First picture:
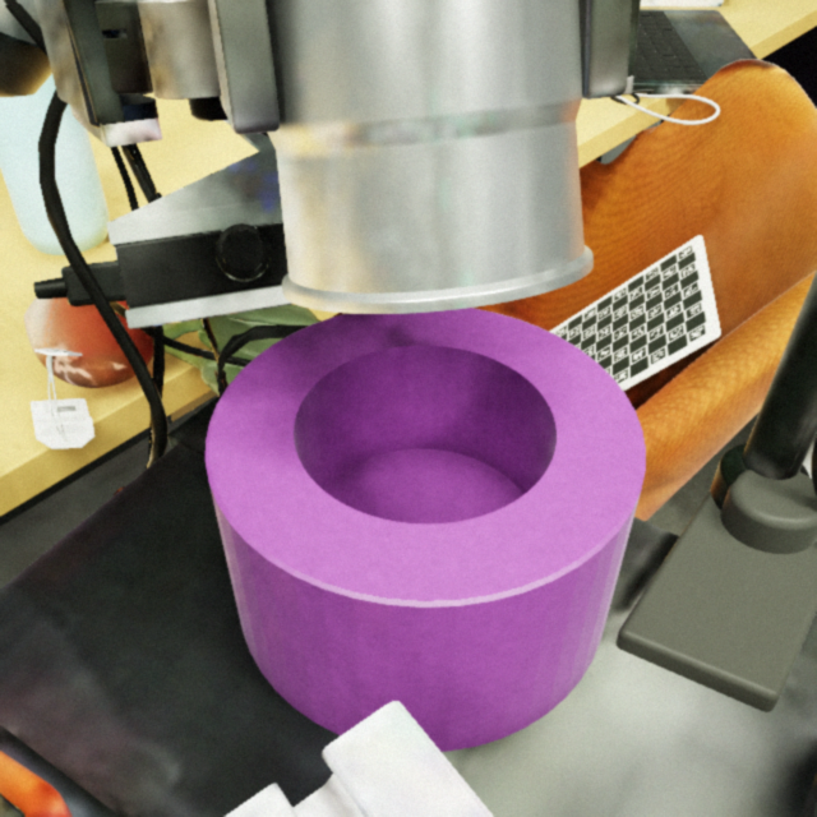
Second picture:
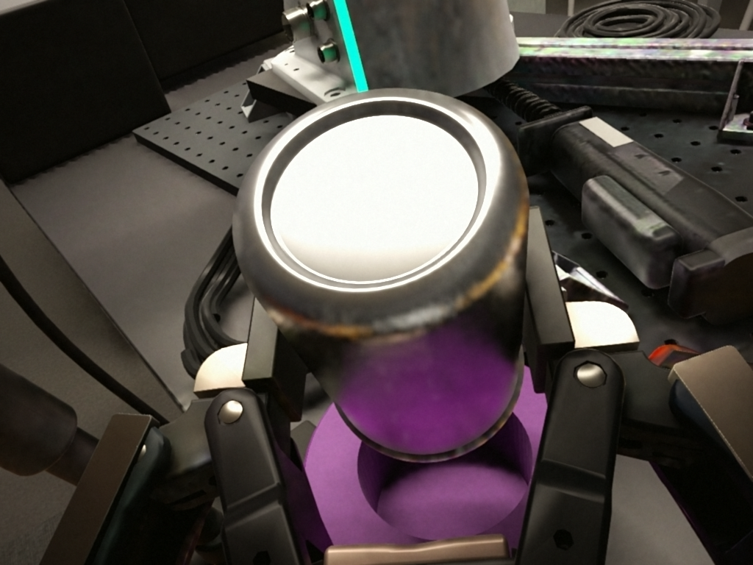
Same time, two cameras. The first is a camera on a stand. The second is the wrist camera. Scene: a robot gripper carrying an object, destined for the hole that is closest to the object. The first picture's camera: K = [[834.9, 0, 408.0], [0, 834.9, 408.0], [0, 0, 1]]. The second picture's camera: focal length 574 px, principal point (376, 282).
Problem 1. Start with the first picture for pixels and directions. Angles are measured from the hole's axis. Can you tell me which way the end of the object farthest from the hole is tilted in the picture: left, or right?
Left
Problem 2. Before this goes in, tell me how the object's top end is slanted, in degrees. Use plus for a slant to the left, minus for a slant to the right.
+6°
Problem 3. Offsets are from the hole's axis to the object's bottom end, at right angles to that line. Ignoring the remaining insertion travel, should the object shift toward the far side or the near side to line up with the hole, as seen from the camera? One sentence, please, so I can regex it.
It should shift toward the far side.
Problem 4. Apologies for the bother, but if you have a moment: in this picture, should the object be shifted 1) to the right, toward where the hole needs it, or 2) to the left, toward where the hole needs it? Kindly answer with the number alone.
2
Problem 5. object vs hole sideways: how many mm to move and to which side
1.7 mm, left
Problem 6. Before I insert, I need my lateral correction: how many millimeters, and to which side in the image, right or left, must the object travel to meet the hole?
1.7 mm, left
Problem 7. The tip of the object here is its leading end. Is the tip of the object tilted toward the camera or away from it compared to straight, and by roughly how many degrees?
Toward the camera, 20°
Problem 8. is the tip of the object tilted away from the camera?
no
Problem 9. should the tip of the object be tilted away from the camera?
yes
